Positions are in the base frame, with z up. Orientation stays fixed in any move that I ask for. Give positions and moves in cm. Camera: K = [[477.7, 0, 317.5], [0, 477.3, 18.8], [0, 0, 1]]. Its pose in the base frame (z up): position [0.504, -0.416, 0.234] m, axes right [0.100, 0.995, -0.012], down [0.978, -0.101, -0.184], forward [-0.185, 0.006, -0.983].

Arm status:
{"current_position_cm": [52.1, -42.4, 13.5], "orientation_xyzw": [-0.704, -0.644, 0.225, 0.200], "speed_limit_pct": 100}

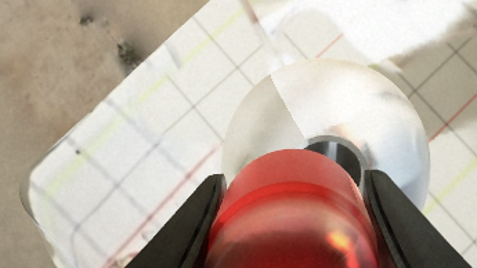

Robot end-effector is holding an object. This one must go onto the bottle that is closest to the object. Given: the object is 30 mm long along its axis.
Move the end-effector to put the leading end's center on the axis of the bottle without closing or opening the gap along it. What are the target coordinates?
[51.8, -41.7, 13.5]
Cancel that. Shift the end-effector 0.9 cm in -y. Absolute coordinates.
[52.1, -43.3, 13.5]
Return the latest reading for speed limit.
100%
